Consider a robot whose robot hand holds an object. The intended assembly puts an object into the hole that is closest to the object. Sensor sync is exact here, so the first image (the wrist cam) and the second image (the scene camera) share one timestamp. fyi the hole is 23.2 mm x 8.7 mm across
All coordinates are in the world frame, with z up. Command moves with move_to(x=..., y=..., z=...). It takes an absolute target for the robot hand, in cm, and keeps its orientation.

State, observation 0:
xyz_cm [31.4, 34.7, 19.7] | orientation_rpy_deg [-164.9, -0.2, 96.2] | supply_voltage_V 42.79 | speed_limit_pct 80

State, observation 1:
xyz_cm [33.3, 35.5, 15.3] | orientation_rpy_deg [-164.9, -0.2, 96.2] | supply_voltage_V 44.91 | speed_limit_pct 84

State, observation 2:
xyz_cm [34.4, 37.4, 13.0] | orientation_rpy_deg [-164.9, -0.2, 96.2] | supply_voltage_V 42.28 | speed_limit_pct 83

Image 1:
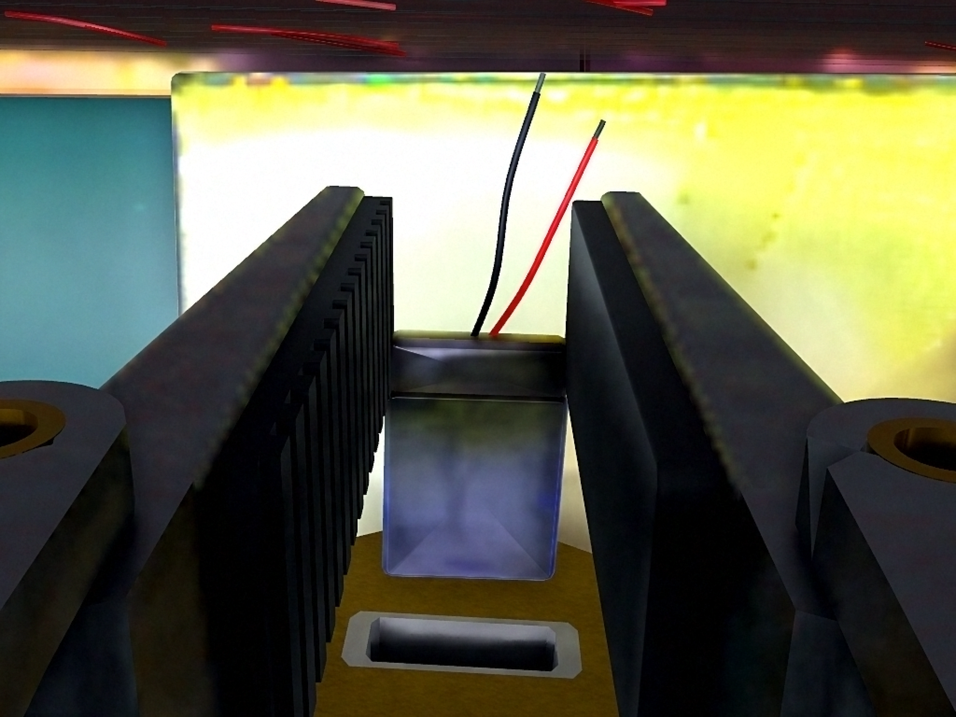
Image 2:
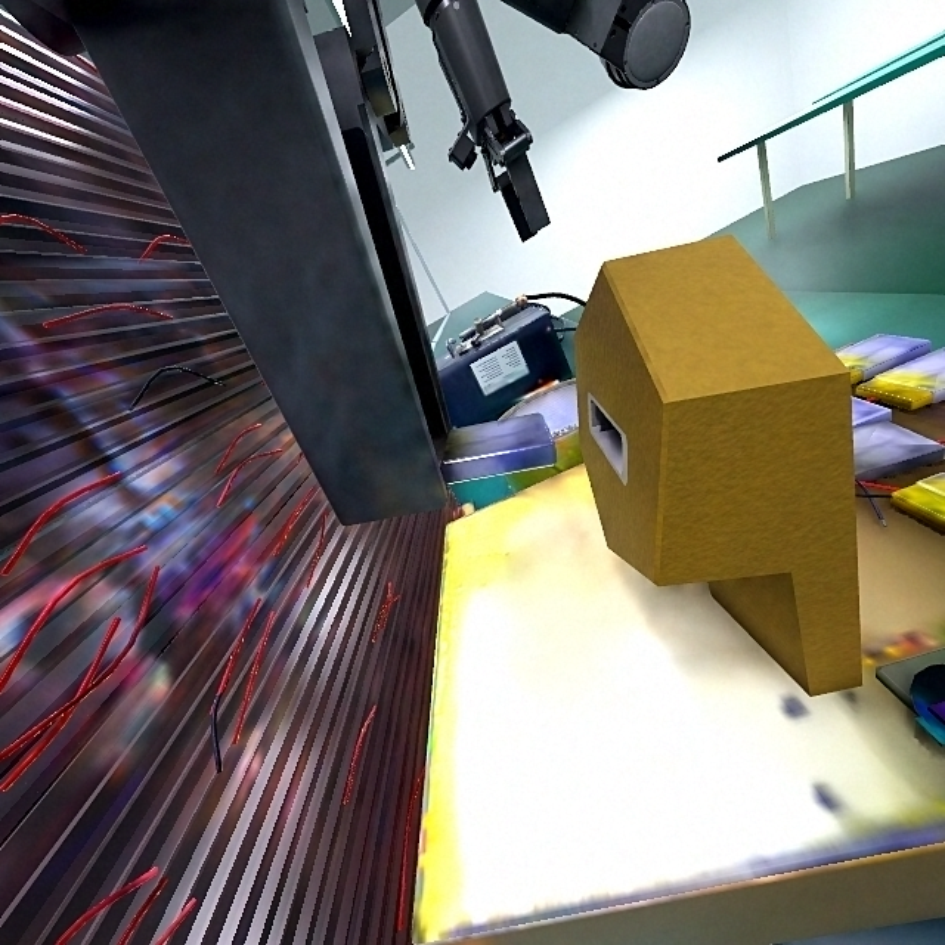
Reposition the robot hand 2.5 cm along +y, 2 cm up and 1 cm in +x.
move_to(x=35.4, y=39.9, z=15.0)
